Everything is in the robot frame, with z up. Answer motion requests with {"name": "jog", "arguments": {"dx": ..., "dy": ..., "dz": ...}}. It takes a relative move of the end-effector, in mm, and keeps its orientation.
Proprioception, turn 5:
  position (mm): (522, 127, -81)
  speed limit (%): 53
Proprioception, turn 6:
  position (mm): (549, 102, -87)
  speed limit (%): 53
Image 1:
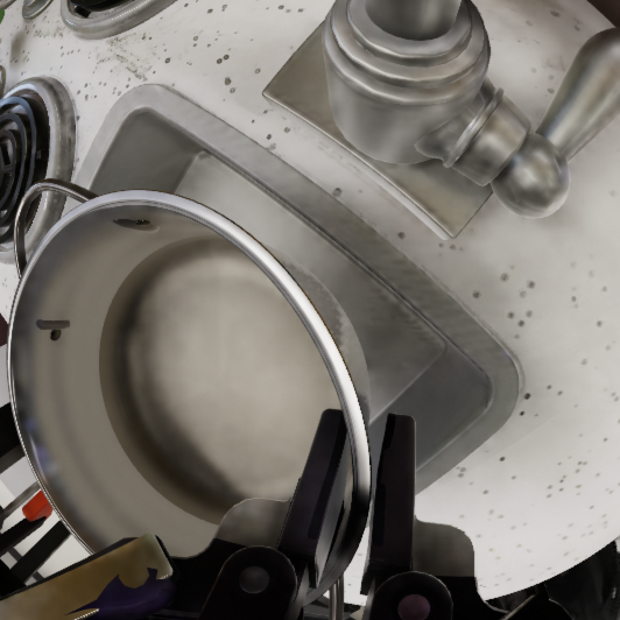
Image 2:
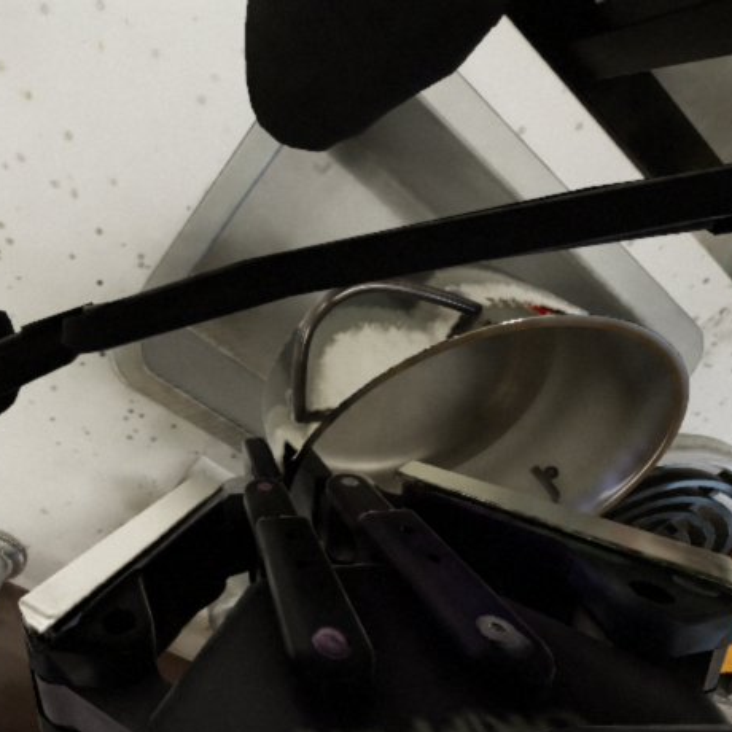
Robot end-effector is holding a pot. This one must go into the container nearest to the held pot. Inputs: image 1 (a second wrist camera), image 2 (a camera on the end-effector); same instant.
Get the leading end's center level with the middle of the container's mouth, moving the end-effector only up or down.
{"name": "jog", "arguments": {"dx": 0, "dy": 0, "dz": -24}}
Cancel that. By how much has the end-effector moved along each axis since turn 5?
(27, -25, -6)
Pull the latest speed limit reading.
53%
